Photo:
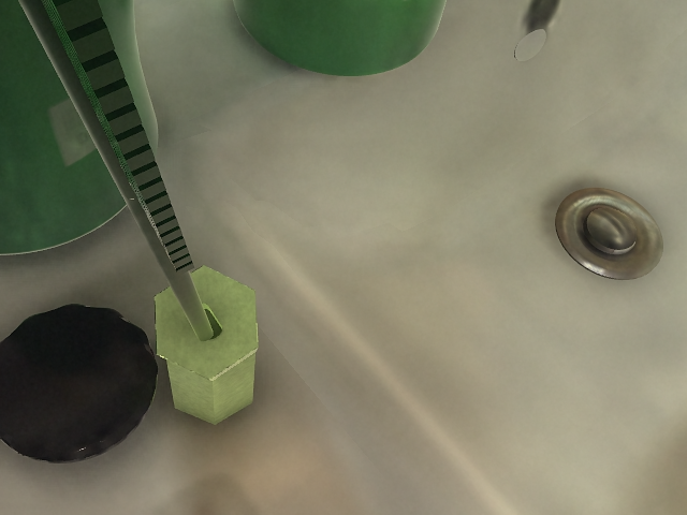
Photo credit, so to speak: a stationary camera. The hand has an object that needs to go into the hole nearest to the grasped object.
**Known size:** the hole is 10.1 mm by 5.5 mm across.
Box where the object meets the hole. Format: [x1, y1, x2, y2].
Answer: [160, 270, 270, 380]
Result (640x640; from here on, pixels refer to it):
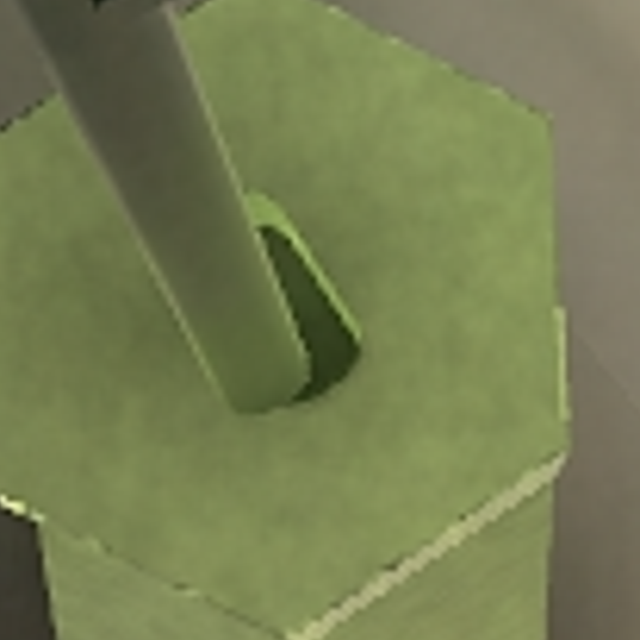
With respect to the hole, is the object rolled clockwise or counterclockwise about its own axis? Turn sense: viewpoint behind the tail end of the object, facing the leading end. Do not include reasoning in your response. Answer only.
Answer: clockwise
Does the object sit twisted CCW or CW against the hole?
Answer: It sits twisted 5° CW.
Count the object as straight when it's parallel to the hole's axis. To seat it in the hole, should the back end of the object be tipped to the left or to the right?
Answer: right
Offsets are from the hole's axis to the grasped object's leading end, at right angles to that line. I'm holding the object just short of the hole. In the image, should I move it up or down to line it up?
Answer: up
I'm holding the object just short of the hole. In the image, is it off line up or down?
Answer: down
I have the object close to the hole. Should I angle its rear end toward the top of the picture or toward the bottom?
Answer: Bottom
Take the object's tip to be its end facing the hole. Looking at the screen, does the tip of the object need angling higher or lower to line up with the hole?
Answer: Higher
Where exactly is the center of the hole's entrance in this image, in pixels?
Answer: [268, 299]
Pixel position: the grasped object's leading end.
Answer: [236, 327]
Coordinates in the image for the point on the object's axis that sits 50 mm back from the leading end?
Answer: [115, 64]
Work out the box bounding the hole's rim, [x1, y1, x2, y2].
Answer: [177, 195, 359, 404]
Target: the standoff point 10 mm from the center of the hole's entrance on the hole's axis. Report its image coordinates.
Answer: [260, 279]
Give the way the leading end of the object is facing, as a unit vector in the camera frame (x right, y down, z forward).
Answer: [-0.09, 0.27, 0.96]
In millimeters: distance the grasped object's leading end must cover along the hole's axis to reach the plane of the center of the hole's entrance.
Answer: Hard to tell from nearly end-on: roughly 0 to 7 mm. A side view would help.
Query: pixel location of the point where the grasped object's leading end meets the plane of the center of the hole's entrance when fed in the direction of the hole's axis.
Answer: [237, 328]
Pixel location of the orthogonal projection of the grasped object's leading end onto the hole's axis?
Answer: [268, 298]
